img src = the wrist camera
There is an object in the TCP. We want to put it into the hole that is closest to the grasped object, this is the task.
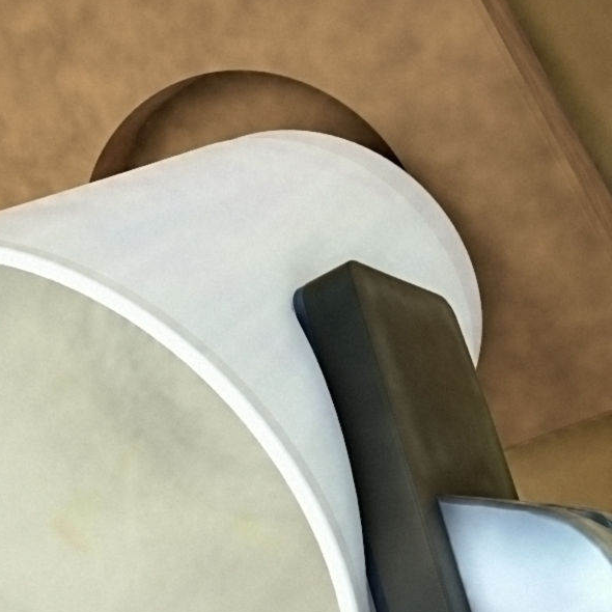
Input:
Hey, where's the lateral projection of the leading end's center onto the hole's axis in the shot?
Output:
x=237, y=271
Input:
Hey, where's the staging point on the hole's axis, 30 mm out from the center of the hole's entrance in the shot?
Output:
x=171, y=319
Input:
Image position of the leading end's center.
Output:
x=298, y=311
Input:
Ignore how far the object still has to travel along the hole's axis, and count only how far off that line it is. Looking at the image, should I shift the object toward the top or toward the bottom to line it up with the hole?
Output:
Shift it toward the top of the image.
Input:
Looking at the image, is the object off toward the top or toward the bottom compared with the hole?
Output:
It's off toward the bottom of the image.
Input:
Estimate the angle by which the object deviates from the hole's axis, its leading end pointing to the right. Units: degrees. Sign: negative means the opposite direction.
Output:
0.8
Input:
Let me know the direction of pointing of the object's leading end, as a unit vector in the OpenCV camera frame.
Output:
[0.42, -0.36, 0.83]
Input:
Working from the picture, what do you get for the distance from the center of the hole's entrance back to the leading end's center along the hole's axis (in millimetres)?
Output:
3
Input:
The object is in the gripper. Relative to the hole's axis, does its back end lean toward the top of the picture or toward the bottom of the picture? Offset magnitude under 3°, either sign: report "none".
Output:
none
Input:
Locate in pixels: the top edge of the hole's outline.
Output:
x=246, y=70
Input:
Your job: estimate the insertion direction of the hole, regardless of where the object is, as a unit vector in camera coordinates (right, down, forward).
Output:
[0.40, -0.35, 0.85]
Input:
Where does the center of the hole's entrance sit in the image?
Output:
x=244, y=265
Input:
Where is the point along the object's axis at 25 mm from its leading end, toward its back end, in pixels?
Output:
x=242, y=365
